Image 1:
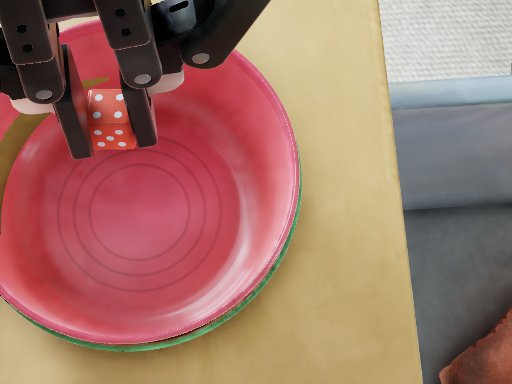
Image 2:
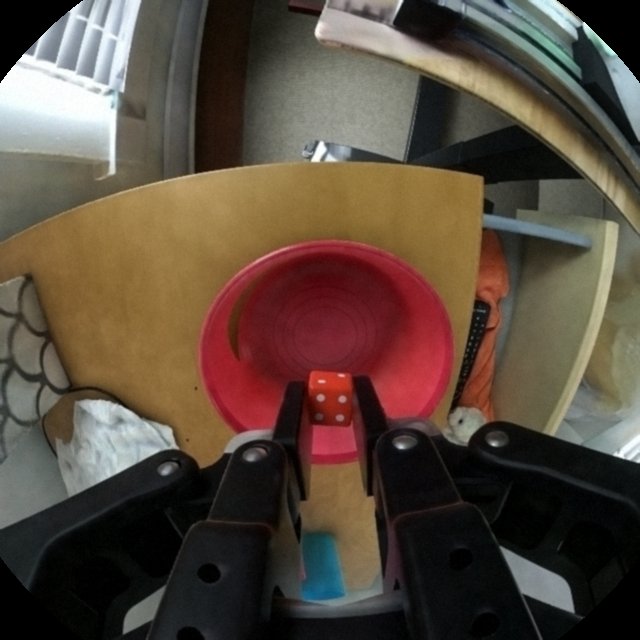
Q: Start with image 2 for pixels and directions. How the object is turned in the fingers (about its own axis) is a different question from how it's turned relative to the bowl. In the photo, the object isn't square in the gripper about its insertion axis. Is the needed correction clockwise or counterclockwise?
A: Counterclockwise
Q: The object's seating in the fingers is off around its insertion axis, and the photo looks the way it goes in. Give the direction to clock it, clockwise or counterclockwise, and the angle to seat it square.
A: counterclockwise, 9.9°
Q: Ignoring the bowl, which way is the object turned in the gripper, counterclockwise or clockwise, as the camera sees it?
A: It's turned clockwise in the gripper.
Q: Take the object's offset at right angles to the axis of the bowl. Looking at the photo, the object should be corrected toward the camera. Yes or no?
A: No
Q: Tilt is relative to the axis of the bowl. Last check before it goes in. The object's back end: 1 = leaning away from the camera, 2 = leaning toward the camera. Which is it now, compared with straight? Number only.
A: 2
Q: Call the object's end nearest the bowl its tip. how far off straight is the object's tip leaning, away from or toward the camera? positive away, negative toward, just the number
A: +13.4°
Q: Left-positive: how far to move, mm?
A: -0.7 mm
